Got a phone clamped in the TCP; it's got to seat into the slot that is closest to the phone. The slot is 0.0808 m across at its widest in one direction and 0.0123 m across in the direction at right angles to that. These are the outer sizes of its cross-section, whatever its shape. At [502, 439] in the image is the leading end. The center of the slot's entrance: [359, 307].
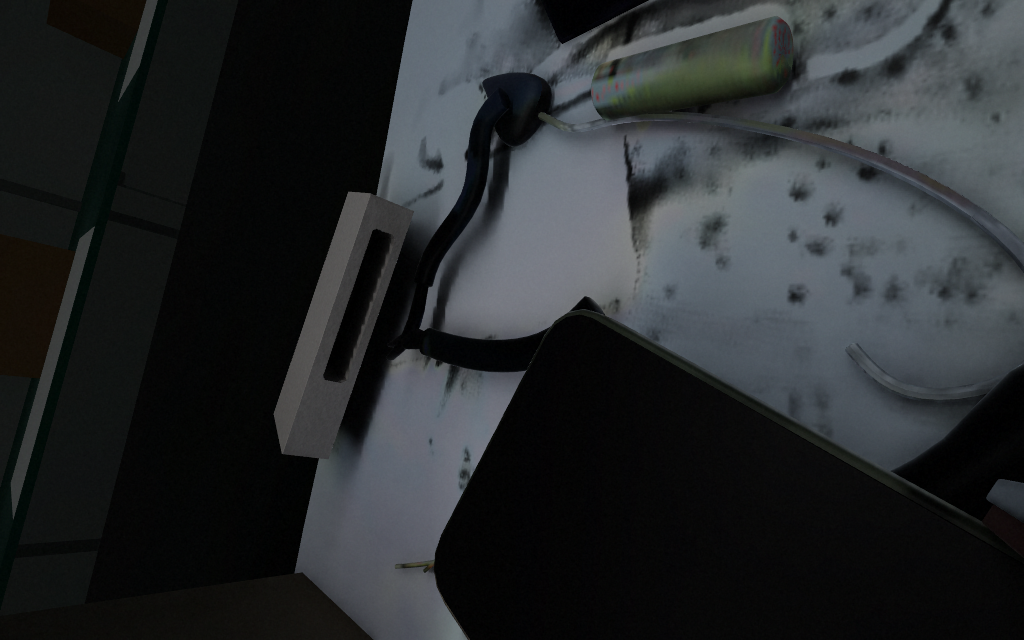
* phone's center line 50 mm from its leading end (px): [661, 592]
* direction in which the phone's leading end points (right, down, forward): [-0.60, -0.41, 0.68]
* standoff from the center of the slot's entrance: 154 mm
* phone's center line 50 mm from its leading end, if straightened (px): [638, 565]
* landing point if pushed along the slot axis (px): [362, 309]
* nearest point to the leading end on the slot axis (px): [496, 436]
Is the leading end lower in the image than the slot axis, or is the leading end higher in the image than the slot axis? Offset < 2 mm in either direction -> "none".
none
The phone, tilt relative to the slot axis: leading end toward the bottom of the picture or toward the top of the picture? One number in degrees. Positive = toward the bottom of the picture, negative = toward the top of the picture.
-12
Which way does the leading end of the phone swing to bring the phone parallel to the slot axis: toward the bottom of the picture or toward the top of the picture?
down
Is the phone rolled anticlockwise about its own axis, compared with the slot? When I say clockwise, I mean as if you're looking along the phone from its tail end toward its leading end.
no
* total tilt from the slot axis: 16°
